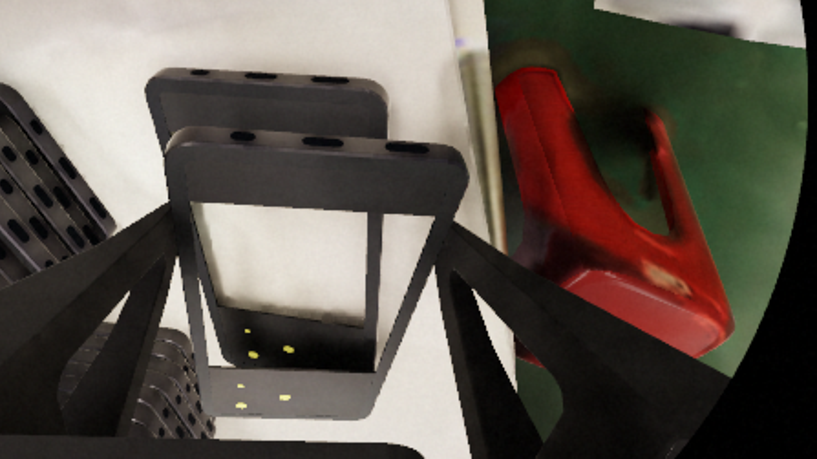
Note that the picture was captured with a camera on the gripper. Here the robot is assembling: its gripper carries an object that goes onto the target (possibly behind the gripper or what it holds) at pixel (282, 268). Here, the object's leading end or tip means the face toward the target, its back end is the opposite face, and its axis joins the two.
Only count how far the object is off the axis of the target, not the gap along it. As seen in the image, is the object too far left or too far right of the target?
Too far right
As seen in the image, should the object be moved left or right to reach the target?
Left
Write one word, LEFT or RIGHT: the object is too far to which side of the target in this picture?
RIGHT
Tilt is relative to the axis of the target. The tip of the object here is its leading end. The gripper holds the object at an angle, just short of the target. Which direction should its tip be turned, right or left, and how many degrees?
Right, 12 degrees
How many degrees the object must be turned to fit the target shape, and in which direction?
8° counterclockwise
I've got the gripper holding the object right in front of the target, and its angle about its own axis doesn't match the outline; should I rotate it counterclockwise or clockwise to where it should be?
Rotate it 8° counterclockwise.
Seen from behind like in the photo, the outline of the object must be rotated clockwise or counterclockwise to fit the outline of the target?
counterclockwise
